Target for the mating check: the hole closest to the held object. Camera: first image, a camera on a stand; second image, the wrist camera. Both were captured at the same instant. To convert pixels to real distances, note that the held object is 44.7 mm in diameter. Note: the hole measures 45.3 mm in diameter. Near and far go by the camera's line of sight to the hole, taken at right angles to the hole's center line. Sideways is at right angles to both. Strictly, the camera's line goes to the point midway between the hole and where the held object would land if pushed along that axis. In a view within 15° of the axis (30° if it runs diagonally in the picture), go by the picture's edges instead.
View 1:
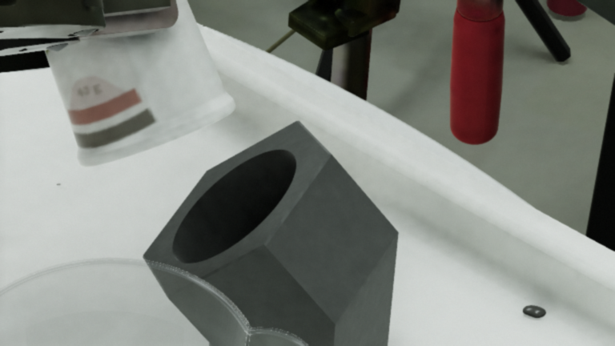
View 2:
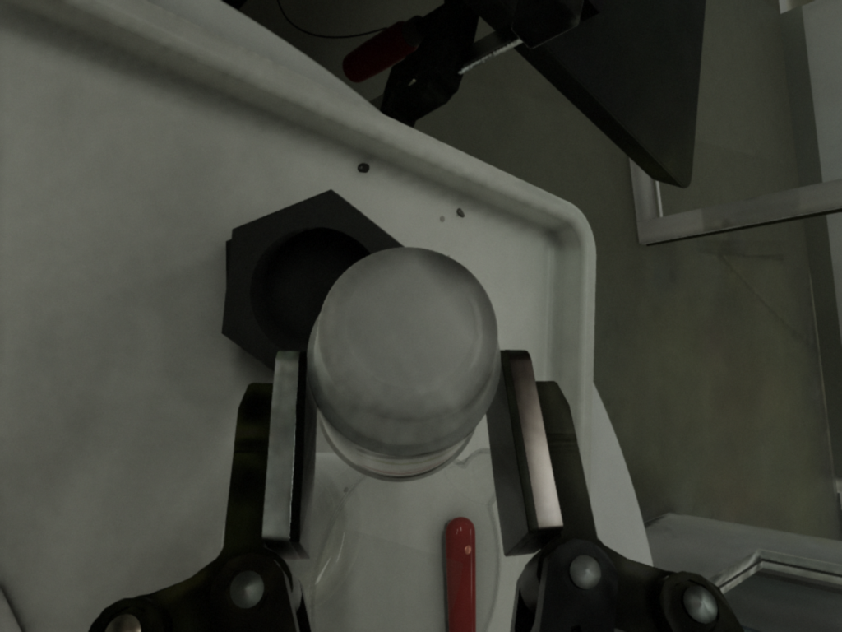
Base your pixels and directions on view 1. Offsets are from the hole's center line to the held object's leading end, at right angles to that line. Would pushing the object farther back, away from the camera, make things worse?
No
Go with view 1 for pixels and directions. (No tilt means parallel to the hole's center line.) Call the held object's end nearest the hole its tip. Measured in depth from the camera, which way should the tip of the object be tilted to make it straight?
Away from the camera
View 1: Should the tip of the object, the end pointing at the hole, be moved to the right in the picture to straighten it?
Yes
